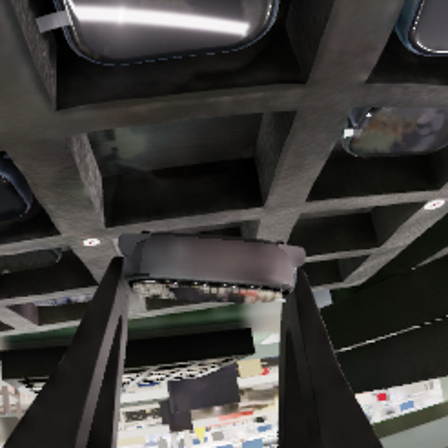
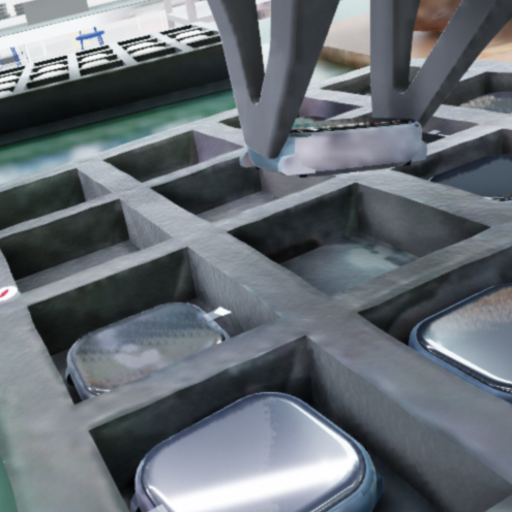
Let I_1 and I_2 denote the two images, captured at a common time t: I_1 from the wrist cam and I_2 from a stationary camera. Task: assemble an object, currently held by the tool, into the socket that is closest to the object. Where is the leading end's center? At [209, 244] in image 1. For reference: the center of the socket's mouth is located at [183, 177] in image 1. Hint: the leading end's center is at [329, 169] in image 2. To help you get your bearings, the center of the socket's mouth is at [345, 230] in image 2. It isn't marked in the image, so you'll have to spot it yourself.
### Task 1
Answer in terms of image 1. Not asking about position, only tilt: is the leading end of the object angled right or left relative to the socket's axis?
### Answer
Right

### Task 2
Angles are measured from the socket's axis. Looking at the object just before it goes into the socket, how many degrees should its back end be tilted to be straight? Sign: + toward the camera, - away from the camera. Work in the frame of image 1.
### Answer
+6°

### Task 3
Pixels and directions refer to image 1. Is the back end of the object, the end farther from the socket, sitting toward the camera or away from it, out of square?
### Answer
Away from it

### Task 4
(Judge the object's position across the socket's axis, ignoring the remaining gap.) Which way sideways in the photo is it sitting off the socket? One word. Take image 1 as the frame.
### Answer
right

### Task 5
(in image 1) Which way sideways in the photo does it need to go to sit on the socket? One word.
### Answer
left
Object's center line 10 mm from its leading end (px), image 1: [207, 279]
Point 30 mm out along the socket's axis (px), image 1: [197, 272]
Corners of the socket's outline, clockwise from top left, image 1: [62, 135], [298, 109], [264, 207], [103, 228]
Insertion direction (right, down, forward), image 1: [-0.16, -0.95, 0.27]
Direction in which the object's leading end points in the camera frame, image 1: [0.05, -0.99, 0.16]
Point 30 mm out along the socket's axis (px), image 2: [339, 142]
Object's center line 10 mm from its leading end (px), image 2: [330, 137]
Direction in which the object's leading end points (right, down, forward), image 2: [0.07, 0.96, 0.26]
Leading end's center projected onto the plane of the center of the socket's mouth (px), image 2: [334, 234]
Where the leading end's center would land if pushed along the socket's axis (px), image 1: [198, 175]

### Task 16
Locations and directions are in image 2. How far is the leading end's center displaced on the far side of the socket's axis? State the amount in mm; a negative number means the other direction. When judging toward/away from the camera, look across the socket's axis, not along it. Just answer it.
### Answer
-2.8

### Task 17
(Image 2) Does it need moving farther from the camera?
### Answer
Yes.
